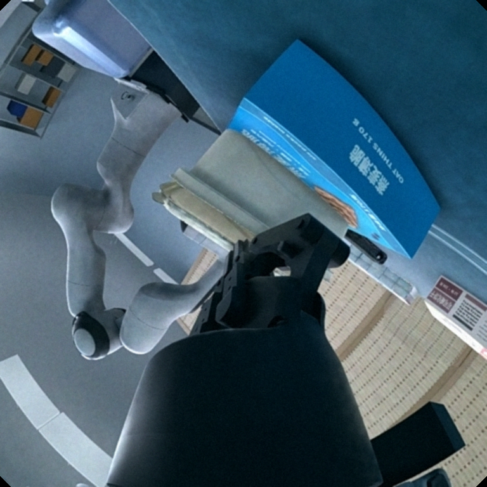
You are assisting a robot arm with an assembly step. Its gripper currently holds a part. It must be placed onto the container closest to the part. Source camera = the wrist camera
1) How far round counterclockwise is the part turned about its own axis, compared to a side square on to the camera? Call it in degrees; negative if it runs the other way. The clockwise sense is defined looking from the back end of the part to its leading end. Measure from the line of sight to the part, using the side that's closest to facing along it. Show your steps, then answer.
Across its leading end, its midline runs from (172, 179) to (307, 271)
Square to the camera, that would run from (177, 179) to (310, 277)
So it's rolled about 11° clockwise
Final answer: -11
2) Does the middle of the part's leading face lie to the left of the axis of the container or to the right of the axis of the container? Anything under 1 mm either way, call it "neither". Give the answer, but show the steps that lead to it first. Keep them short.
Leading end at (244, 227), container at (251, 224)
Gap along the axis ≈ 8.6 mm
Pushed straight on, it lands at (249, 221)
Its miss has a component of 3.7 px left
Scale that way ≈ 0.97 px/mm
Offset = 3.7 / 0.97 = 3.8 mm
Final answer: Left
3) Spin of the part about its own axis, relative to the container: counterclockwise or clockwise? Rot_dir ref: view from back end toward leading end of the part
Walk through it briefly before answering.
Across its leading end, its midline runs from (172, 179) to (307, 271)
Matched to the container, that would run from (170, 180) to (305, 267)
So it's rolled about 6° counterclockwise
Final answer: Counterclockwise
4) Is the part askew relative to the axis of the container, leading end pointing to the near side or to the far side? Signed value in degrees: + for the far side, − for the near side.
-6
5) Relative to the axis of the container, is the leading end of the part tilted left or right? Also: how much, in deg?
Right, 1°
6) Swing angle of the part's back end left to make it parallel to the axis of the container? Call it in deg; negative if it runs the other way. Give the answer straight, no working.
-1
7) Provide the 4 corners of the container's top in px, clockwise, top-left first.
(163, 175), (180, 172), (292, 248), (340, 293)
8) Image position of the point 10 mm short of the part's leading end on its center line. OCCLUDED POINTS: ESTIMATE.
(239, 235)
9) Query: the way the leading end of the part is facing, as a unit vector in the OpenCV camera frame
[0.58, -0.77, -0.26]
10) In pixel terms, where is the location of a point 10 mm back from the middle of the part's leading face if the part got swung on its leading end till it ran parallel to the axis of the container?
(239, 235)
